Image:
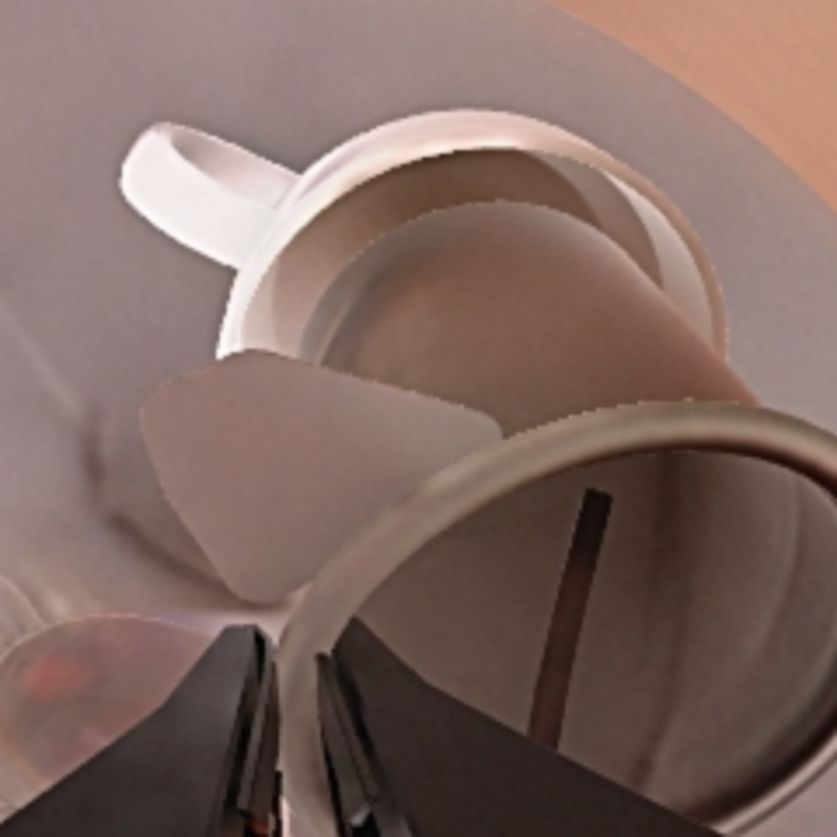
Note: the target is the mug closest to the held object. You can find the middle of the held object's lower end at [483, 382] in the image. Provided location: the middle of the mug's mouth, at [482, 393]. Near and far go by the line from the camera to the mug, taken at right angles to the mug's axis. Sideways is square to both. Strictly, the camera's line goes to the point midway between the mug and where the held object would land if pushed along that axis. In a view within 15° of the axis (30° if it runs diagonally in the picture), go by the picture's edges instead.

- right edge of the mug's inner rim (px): [711, 295]
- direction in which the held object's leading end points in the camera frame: [-0.08, -0.39, 0.92]
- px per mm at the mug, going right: 5.2
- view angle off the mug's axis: 31°
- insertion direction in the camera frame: [-0.08, -0.38, 0.92]
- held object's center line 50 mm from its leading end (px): [549, 542]
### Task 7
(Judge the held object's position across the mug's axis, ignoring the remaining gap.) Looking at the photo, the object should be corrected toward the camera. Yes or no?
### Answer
No
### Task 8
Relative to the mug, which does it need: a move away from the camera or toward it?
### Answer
away
